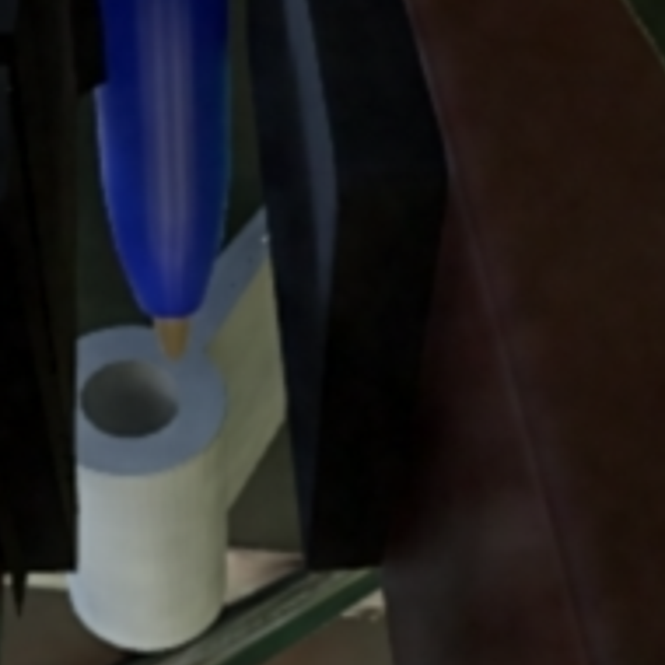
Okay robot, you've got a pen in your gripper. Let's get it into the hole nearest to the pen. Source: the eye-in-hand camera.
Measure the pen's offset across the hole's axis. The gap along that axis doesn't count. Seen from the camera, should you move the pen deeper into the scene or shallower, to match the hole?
Deeper
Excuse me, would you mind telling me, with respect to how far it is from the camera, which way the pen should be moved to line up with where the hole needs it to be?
Farther from the camera
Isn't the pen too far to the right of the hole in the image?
Yes
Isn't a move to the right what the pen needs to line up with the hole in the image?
No
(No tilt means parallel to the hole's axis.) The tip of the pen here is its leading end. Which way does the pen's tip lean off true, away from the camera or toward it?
Toward
